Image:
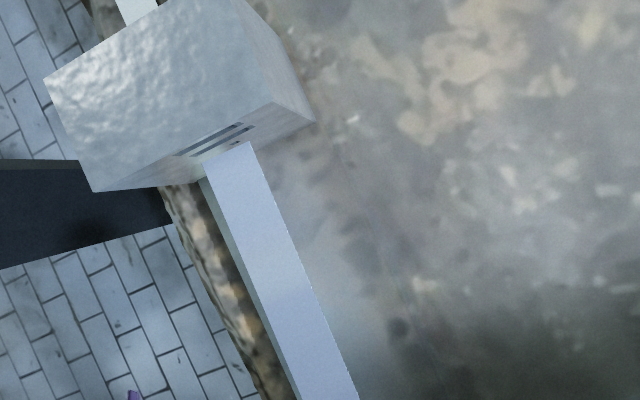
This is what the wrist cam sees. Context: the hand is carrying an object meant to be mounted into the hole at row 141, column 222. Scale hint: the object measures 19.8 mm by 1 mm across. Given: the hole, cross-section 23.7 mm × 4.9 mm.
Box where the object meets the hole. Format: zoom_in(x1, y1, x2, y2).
zoom_in(120, 60, 420, 360)
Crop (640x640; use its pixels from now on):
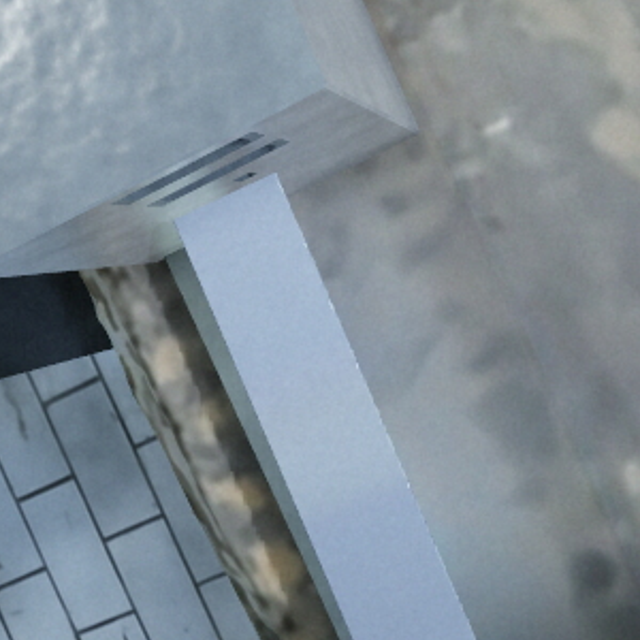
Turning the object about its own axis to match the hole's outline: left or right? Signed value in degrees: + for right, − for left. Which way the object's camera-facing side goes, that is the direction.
-6
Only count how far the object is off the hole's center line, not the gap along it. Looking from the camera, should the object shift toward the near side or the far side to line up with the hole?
Far side
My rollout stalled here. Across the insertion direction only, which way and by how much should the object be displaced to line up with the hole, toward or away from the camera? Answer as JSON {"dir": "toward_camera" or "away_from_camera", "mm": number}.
{"dir": "away_from_camera", "mm": 7}
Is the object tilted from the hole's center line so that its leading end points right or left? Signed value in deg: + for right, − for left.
1
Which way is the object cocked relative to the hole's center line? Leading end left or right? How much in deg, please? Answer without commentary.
1 deg right
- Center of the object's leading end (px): (224,196)
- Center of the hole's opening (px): (218,174)
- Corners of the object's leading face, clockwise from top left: (173,219), (273,173), (275,174), (176,219)
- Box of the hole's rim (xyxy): [157, 144, 279, 201]
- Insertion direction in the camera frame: [-0.40, -0.92, -0.01]
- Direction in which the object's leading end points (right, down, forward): [-0.39, -0.92, 0.00]
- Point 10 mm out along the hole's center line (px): (240,224)
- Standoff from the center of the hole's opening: 0.6 cm
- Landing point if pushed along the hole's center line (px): (211,166)
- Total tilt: 1 deg
